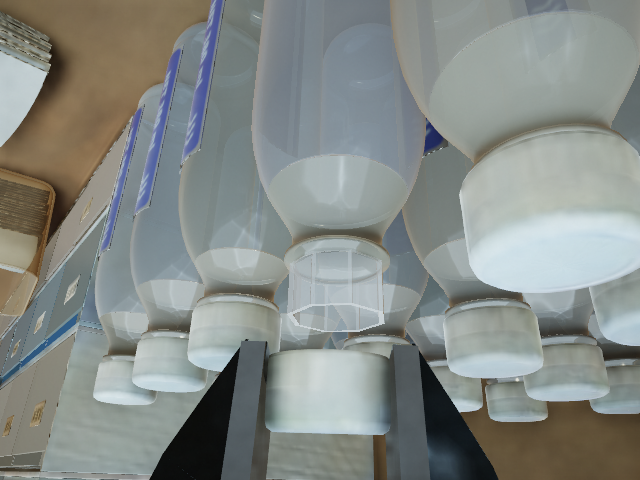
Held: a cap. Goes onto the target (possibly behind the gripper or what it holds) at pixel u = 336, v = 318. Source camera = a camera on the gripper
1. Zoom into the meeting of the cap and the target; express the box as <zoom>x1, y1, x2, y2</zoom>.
<zoom>220, 270, 420, 470</zoom>
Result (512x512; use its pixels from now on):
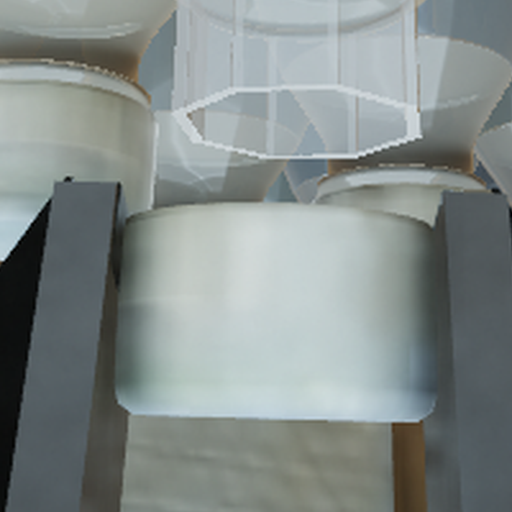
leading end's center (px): (278, 227)
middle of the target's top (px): (298, 125)
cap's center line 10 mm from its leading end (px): (276, 329)

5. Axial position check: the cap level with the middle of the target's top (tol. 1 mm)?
no
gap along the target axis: 10.2 mm
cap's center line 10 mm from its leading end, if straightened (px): (276, 328)
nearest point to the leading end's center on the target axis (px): (297, 222)

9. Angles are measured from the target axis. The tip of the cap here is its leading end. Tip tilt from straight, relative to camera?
5° toward the camera.

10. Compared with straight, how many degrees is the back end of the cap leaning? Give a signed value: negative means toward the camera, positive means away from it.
+5°

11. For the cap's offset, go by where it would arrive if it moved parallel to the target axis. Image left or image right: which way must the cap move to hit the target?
Image right
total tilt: 5°
